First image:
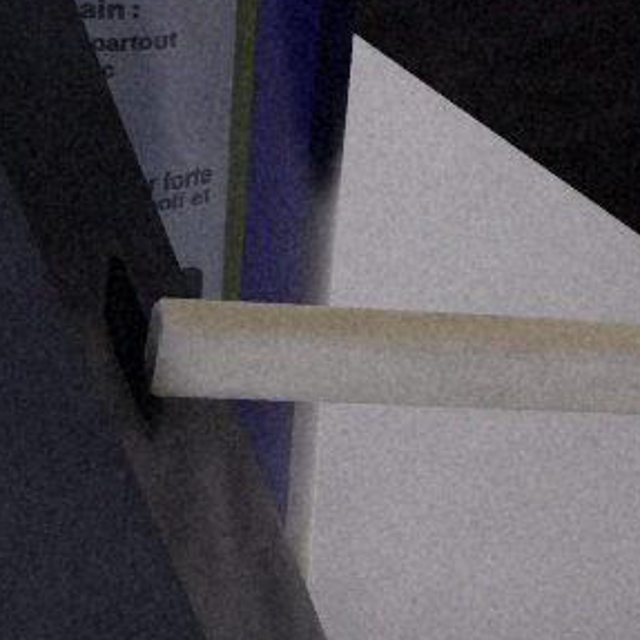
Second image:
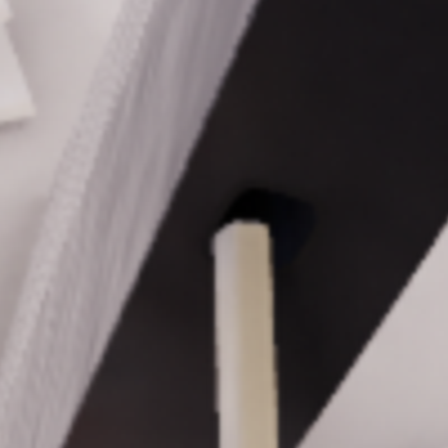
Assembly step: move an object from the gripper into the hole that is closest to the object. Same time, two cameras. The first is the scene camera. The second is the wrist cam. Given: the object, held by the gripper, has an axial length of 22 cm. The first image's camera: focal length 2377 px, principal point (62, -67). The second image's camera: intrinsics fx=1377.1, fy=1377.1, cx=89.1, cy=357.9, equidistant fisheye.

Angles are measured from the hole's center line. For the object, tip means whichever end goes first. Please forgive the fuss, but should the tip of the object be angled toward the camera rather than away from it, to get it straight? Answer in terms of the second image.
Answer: No

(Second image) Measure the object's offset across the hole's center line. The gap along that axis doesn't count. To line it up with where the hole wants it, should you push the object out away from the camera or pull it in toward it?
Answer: Push out

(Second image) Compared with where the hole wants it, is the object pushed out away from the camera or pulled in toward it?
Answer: Pulled in

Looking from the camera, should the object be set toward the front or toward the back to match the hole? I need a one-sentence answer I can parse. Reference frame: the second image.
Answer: It should be set toward the back.

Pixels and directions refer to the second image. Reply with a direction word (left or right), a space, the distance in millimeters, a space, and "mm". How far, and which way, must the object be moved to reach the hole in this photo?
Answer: right 2.1 mm

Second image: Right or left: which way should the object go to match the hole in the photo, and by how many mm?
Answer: Right, 2.1 mm
